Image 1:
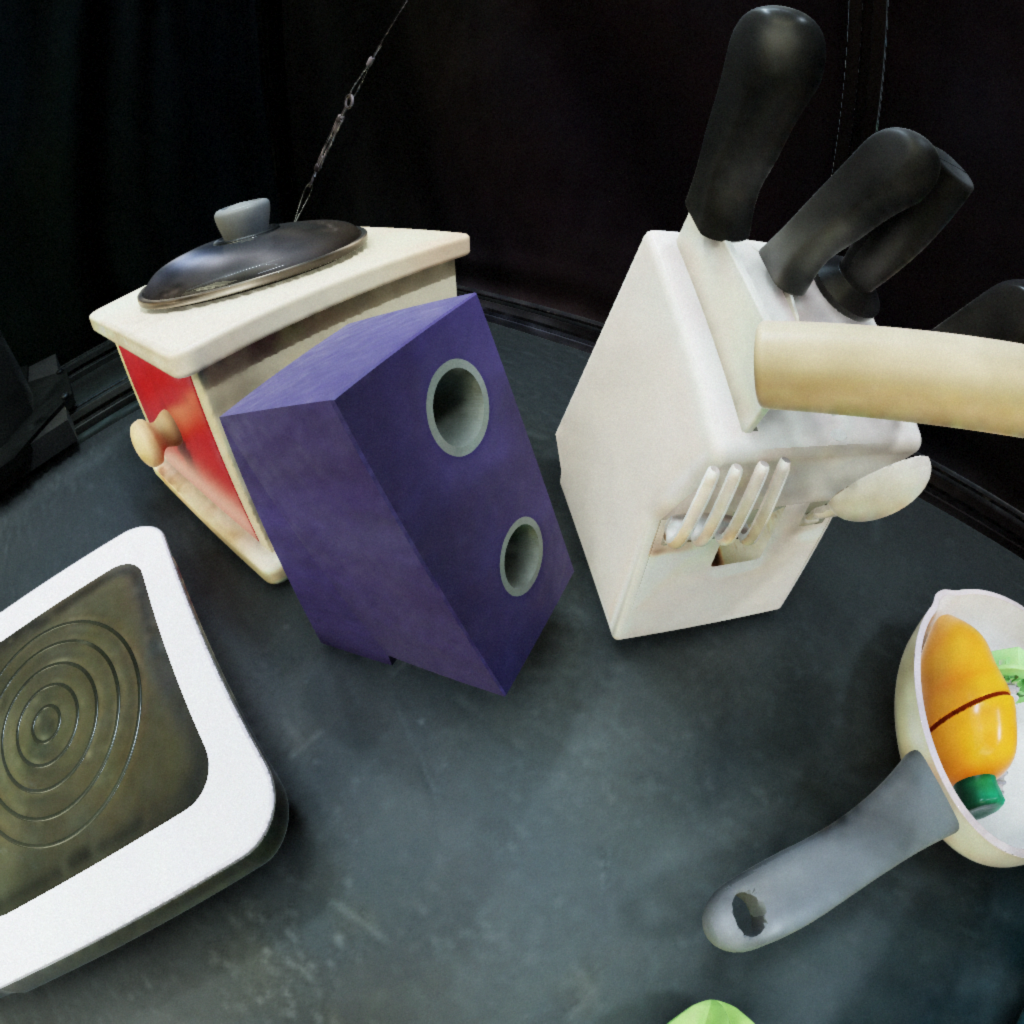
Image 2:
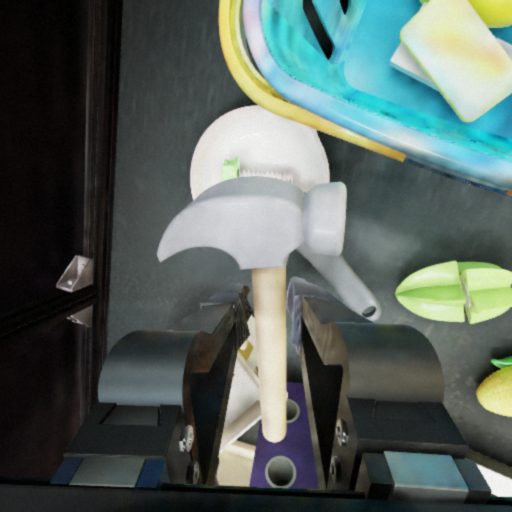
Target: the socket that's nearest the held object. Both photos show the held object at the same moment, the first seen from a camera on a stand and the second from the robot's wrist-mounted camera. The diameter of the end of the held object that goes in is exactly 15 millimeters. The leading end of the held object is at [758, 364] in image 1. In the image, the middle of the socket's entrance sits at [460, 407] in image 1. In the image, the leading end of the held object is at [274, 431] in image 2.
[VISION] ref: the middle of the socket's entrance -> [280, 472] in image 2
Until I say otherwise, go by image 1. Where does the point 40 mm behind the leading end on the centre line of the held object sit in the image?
[987, 384]

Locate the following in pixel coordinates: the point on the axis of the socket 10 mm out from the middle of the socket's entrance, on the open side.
[495, 405]

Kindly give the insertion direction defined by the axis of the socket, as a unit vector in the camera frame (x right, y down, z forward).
[-0.84, -0.08, 0.54]

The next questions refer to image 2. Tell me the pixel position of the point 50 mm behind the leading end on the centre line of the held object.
[271, 376]

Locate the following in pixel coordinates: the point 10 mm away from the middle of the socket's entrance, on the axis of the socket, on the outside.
[279, 464]

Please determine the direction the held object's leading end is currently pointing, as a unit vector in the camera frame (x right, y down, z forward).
[0.06, 0.86, 0.50]

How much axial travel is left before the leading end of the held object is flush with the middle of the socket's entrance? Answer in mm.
66.2 mm

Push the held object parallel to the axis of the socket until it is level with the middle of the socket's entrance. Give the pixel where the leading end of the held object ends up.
[280, 484]

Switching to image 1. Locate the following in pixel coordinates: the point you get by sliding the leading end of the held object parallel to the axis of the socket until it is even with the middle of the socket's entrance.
[445, 379]

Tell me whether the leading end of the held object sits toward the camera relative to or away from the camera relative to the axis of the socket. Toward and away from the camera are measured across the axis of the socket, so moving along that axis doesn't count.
Toward

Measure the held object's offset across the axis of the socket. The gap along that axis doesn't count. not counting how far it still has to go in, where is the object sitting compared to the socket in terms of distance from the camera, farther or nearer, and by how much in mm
nearer, 4.5 mm

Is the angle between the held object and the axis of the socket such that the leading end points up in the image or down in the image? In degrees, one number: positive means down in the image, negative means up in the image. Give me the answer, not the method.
-2

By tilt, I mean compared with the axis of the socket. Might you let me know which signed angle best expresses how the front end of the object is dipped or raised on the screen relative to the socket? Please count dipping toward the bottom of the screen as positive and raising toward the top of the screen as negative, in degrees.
-2°

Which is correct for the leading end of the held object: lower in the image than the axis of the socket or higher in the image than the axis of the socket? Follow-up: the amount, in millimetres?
Higher, 6.6 mm

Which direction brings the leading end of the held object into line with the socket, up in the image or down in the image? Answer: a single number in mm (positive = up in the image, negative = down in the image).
-6.6

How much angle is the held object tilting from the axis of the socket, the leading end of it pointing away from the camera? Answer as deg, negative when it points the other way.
1

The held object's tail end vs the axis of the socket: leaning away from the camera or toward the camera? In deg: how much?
Toward, 1°

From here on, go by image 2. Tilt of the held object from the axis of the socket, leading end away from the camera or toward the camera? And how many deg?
0°

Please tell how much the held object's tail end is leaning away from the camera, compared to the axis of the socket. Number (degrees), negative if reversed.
0
